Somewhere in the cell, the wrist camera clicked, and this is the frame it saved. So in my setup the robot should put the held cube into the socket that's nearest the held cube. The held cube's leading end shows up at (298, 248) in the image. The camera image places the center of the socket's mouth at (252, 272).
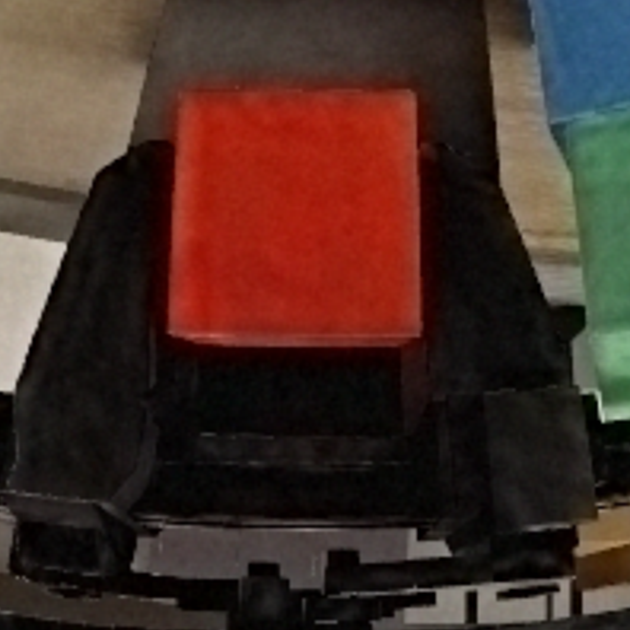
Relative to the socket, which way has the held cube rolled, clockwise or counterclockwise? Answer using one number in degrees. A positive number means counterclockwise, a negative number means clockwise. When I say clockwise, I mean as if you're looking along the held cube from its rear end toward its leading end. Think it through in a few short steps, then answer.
Across its leading end, its midline runs from (199, 246) to (398, 248)
Matched to the socket, that would run from (200, 242) to (398, 252)
So it's rolled about 3° counterclockwise
Final answer: 3
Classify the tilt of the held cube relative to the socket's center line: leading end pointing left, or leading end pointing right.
right
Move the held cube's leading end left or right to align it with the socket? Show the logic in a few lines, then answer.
Leading end at (298, 248), socket at (252, 272)
Gap along the axis ≈ 7.1 mm
Pushed straight in, it lands at (301, 268)
Its miss has a component of 48.4 px right
Scale that way ≈ 6.36 px/mm
Offset = 48.4 / 6.36 = 7.6 mm
Final answer: left
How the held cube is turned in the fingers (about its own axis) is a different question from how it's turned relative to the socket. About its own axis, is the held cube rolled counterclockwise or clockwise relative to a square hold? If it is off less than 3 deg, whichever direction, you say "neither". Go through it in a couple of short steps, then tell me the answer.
Across its leading end, its midline runs from (199, 246) to (398, 248)
Square in the fingers, that would run from (199, 247) to (398, 247)
So it's rolled about 0°
Final answer: neither
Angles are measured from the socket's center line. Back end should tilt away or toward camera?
away
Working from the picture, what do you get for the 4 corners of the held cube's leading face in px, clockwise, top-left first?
(204, 152), (397, 153), (400, 346), (196, 344)
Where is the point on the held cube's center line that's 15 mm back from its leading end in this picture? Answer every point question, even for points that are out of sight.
(293, 230)
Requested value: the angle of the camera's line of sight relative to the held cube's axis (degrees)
9
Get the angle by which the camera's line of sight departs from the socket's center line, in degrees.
26
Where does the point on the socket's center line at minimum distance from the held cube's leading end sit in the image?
(247, 252)
